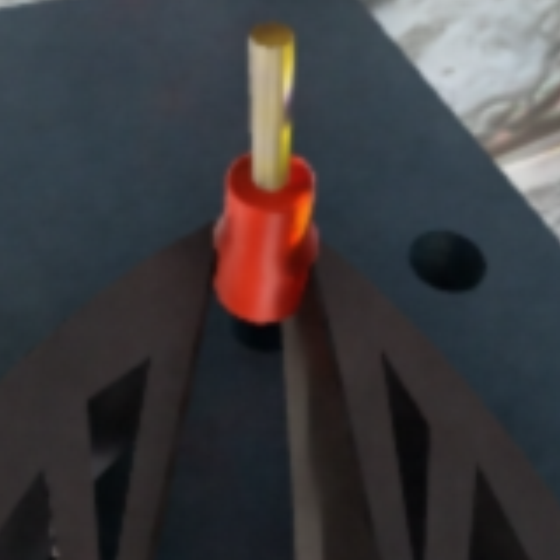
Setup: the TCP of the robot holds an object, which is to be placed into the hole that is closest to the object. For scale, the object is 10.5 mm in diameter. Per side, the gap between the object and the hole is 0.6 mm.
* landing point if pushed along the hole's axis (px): (259, 379)
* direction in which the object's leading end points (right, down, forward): [-0.05, 0.72, 0.69]
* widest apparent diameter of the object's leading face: 97 px
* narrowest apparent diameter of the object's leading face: 81 px
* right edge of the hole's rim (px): (309, 316)
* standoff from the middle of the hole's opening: 21 mm
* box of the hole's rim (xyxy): [225, 279, 308, 351]
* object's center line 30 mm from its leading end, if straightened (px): (271, 60)
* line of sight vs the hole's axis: 33°
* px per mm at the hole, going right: 7.1
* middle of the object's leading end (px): (262, 282)
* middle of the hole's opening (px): (267, 314)
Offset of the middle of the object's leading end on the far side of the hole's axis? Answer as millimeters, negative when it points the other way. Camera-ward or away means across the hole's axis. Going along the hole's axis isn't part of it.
-10
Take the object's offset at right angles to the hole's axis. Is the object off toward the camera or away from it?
toward
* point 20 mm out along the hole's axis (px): (271, 222)
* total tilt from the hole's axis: 1°
